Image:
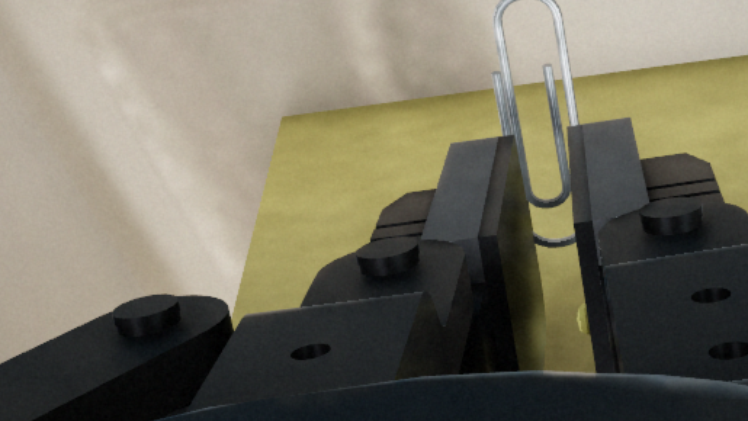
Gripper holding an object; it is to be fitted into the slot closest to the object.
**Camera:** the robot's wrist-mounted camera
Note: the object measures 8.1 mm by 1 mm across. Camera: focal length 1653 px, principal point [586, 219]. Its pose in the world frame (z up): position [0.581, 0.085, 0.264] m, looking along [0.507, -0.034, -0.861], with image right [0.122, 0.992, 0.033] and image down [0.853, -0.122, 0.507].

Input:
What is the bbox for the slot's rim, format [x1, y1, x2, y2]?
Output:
[575, 288, 699, 335]

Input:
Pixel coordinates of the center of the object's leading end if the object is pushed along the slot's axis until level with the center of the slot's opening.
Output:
[574, 334]

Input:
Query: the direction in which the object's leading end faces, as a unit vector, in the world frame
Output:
[1.00, 0.01, -0.01]

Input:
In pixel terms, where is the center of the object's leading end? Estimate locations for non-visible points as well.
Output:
[560, 246]

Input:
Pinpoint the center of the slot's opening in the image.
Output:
[636, 312]

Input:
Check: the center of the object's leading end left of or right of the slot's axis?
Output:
left

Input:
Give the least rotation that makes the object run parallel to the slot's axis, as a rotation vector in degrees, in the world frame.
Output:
[0, -1, 0]

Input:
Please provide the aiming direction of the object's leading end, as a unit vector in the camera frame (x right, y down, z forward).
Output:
[0.13, 0.85, 0.52]

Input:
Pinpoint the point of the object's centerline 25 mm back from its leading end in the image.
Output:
[525, 36]

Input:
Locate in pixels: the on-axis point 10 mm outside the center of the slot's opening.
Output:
[626, 236]

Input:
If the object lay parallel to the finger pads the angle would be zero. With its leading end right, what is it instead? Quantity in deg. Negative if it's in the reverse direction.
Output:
-0.3

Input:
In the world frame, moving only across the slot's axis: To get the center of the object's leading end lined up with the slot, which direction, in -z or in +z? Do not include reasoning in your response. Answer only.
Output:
-z

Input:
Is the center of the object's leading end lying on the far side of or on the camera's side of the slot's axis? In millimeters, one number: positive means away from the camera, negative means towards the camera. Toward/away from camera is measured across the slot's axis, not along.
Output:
-2.7

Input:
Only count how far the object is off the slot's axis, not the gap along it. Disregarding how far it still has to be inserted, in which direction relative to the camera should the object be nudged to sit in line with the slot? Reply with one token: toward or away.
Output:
away

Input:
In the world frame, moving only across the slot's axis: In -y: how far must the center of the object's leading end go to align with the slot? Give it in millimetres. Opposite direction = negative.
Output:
-7.1

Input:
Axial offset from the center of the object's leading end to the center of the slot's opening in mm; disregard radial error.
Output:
11.5 mm
